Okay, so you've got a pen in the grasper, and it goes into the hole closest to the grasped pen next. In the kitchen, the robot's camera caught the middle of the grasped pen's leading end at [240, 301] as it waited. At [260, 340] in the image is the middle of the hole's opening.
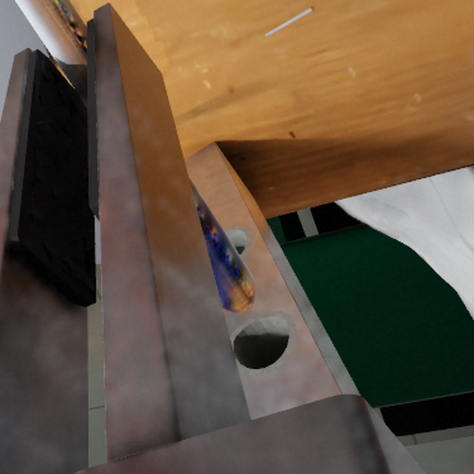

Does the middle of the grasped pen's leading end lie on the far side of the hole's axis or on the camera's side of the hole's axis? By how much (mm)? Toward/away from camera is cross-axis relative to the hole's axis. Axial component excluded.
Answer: camera's side, 11.9 mm
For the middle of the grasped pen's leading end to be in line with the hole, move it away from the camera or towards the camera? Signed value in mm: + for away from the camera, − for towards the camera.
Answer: 11.9
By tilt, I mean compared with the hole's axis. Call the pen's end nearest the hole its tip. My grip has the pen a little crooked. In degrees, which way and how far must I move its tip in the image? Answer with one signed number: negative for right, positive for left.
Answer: -3°
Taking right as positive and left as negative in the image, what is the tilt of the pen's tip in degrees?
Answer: -3°
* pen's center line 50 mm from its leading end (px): [141, 150]
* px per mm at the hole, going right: 3.5
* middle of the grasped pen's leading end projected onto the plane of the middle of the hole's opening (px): [287, 362]
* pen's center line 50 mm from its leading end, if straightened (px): [131, 155]
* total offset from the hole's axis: 12.1 mm
